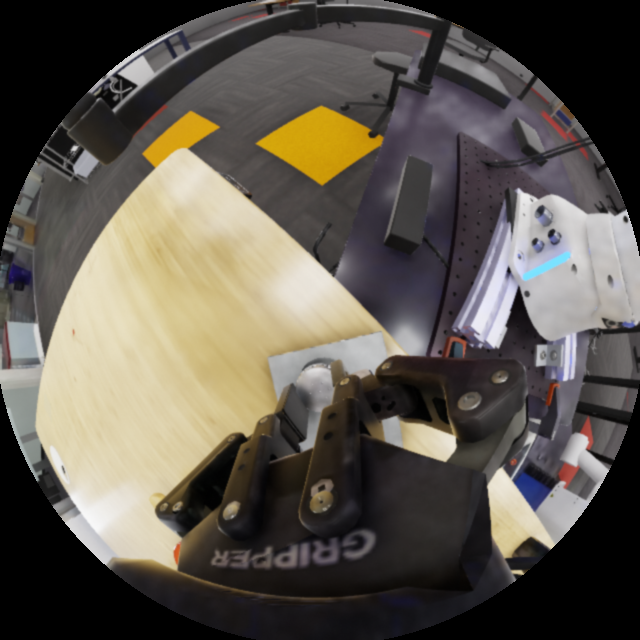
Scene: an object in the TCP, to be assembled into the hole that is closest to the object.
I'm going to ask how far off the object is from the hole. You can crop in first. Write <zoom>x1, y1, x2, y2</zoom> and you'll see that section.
<zoom>280, 320, 390, 430</zoom>
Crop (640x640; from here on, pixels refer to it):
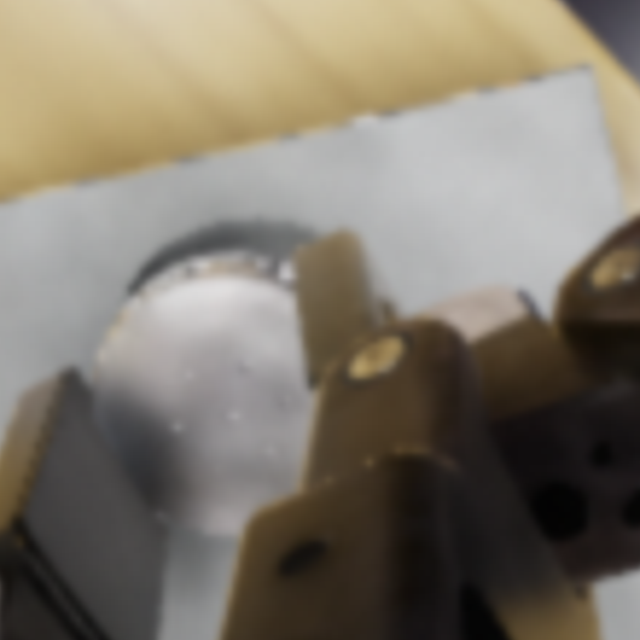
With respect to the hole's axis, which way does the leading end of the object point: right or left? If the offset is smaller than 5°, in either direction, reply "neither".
neither
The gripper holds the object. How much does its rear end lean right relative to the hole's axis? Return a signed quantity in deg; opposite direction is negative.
-1.1
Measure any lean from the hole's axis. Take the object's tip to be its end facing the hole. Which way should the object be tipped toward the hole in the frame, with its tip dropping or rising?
dropping
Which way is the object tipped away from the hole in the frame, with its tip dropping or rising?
rising
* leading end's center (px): (235, 383)
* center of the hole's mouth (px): (254, 366)
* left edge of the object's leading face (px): (99, 380)
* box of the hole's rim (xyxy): [107, 218, 403, 507]
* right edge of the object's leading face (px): (373, 383)
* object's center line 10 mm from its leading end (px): (231, 415)
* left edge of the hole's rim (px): (105, 364)
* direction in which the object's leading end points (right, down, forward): [0.05, -0.05, 1.00]
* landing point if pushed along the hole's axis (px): (238, 363)
